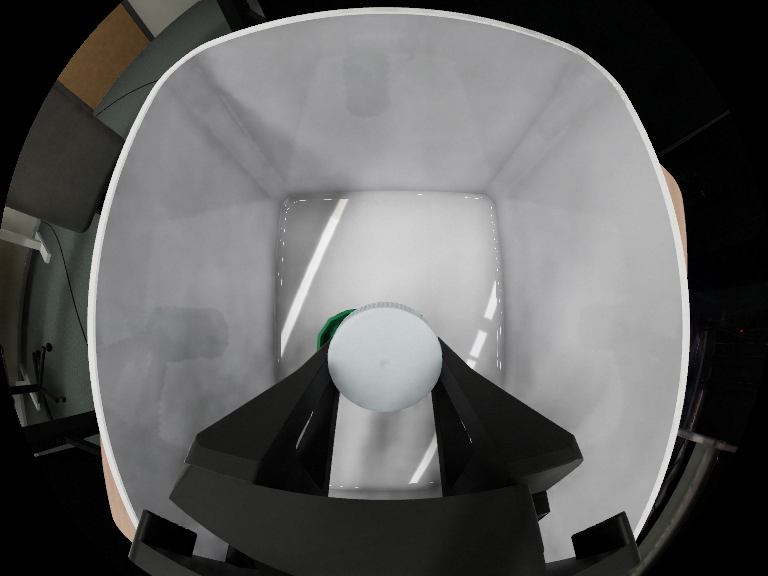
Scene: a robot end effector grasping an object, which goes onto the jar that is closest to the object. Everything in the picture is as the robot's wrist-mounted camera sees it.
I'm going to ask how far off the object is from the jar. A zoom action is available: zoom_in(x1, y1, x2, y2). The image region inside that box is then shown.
zoom_in(220, 260, 490, 530)
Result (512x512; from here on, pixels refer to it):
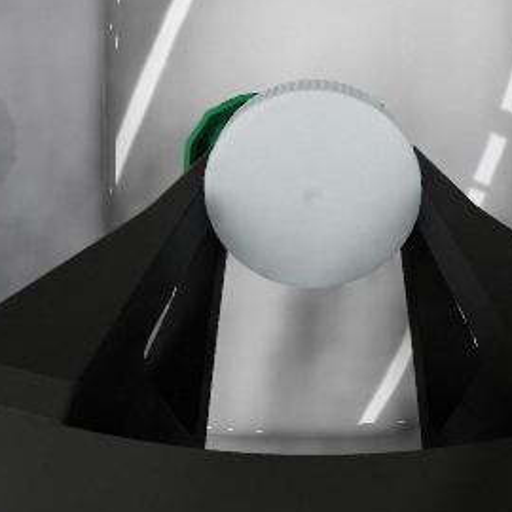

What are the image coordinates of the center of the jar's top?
[255, 168]

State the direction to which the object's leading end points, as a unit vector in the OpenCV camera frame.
[0.01, -0.12, 0.99]

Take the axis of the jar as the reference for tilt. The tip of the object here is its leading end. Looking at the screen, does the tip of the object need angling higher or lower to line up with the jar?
Lower

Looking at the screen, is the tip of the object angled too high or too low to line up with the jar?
Too high

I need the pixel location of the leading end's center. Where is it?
[313, 180]

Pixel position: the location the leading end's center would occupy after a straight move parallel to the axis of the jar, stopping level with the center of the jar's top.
[313, 170]

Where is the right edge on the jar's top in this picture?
[331, 168]

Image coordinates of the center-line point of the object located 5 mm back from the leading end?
[313, 189]

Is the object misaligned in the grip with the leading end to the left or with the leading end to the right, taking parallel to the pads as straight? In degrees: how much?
0 degrees

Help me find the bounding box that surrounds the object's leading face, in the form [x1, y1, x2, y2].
[212, 79, 415, 267]

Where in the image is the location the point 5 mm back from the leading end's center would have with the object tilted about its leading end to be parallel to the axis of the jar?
[313, 183]

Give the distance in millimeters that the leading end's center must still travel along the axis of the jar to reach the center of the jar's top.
Hard to tell when looking along the axis: about 13 to 26 mm. A look from the side would settle it.

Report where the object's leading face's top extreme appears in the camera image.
[313, 79]
